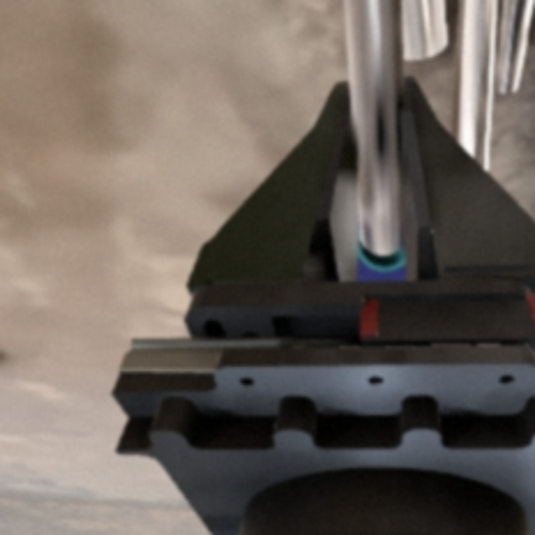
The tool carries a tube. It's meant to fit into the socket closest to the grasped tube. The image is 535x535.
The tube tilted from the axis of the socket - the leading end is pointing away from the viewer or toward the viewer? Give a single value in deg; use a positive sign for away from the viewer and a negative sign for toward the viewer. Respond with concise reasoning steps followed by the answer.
If it were straight, the tube would be seen about 17° from end-on
It's seen about 23° from end-on
Its tail end leans 23 - 17 = 6° away from the viewer, so its leading end points toward the viewer
Answer: -6
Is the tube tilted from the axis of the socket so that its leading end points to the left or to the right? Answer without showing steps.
left
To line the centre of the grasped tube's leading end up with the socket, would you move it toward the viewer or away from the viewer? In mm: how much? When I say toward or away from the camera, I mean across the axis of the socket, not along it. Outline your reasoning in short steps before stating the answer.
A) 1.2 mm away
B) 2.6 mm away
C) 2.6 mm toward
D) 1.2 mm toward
Leading end at (383,233), socket at (385,241)
Gap along the axis ≈ 4.0 mm
Pushed straight in, it lands at (384,235)
Its miss has a component of 5.6 px away from the viewer
Scale that way ≈ 2.19 px/mm
Offset = 5.6 / 2.19 = 2.6 mm
Answer: C
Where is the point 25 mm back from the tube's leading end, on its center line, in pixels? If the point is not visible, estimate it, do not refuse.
(382,207)
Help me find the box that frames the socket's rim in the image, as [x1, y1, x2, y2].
[359, 217, 410, 266]
